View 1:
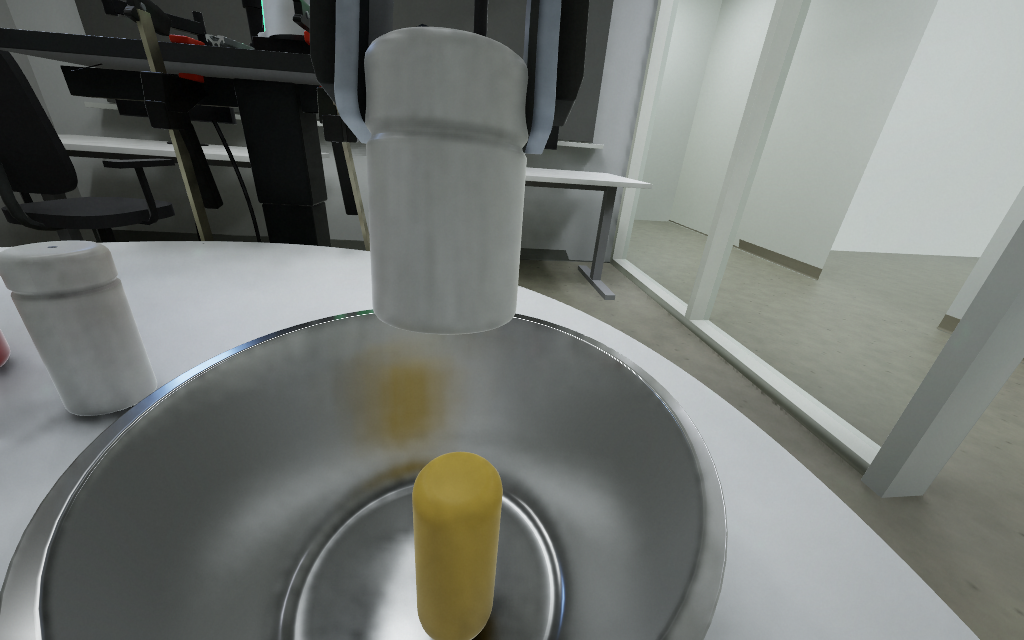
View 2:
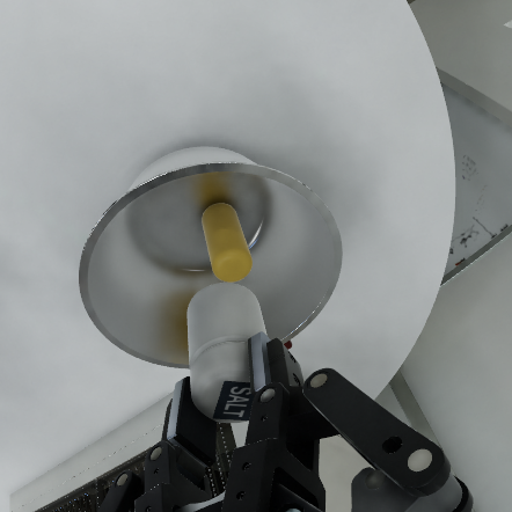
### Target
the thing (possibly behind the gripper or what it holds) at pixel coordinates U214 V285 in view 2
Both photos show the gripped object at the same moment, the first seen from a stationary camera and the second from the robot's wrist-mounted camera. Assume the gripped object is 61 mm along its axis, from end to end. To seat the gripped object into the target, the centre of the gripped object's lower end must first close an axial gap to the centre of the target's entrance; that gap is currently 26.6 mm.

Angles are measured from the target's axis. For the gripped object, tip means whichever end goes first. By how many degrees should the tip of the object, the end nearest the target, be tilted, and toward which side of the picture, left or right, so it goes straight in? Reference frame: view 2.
4° to the left
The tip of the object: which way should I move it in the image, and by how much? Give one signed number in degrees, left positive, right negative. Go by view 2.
4°
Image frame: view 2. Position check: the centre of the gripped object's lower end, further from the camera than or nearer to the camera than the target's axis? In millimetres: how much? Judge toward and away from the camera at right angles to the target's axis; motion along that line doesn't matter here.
6.9 mm nearer
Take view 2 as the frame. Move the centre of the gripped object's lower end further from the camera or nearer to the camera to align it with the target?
further
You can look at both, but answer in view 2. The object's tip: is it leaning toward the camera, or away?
away
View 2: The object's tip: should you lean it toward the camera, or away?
toward
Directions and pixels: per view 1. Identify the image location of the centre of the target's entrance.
(428, 408)
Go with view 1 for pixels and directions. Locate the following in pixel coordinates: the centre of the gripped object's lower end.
(446, 315)
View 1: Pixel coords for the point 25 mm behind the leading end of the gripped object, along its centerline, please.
(447, 218)
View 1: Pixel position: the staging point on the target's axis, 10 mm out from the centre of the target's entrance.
(427, 378)
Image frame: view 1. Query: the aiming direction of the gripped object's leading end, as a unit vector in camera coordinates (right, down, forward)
[-0.06, 0.96, 0.28]
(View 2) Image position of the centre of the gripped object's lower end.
(223, 309)
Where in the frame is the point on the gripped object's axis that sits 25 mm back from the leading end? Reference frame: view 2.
(228, 343)
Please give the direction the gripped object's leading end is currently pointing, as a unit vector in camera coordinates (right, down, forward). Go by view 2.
[-0.21, -0.53, 0.82]
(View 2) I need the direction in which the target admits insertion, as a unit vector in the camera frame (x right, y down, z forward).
[-0.28, -0.62, 0.74]
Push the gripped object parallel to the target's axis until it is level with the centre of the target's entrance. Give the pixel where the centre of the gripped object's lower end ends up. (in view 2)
(215, 275)
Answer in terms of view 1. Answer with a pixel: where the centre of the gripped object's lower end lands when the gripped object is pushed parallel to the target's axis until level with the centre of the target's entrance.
(446, 397)
